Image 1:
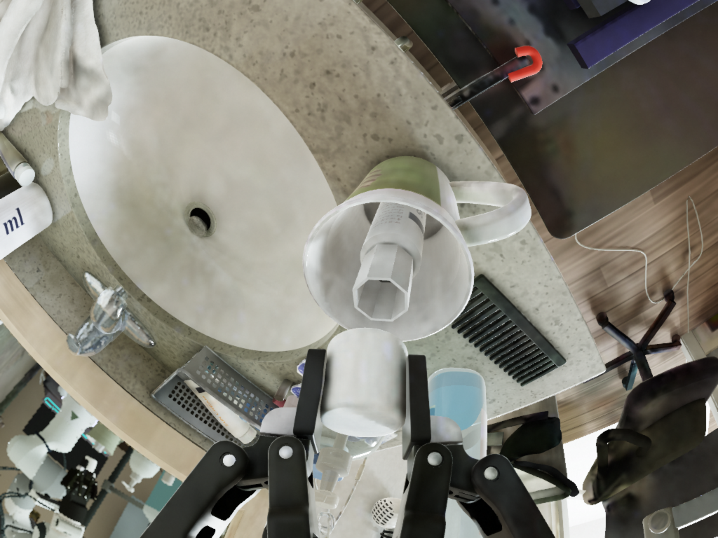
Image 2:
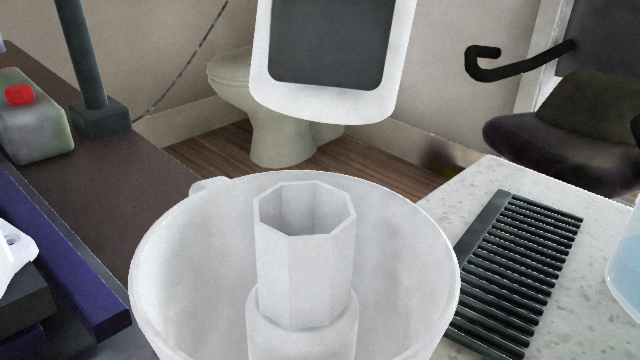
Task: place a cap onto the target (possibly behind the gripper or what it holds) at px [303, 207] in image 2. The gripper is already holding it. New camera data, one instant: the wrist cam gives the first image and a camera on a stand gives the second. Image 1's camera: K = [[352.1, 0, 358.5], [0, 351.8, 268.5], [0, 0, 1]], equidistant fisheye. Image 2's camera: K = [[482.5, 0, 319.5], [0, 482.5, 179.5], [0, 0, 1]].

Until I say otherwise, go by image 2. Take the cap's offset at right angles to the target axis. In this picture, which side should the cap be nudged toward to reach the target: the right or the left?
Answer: It should be nudged toward the left.

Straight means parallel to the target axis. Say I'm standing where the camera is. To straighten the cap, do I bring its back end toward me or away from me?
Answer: Toward

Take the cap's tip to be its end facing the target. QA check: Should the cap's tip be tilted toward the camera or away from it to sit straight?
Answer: The tip should be tilted 8° away from the camera.

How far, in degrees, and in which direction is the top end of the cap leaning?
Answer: 7° to the right
